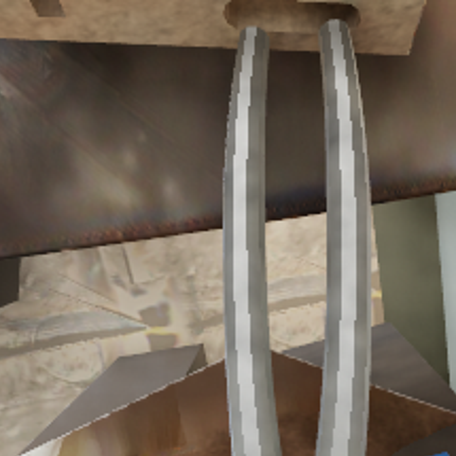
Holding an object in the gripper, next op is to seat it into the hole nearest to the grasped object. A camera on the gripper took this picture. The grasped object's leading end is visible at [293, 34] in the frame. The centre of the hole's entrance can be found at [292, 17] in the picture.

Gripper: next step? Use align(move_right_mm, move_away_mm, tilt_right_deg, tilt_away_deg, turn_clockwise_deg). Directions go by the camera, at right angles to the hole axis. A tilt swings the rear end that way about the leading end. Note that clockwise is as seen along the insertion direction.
align(-0.3, -0.1, -1, 3, 8)
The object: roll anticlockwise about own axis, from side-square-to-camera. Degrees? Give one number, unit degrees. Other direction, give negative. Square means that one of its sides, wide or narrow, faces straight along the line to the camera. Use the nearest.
6
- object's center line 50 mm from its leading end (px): [295, 237]
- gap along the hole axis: 4 mm
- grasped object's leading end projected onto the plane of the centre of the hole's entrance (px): [294, 17]
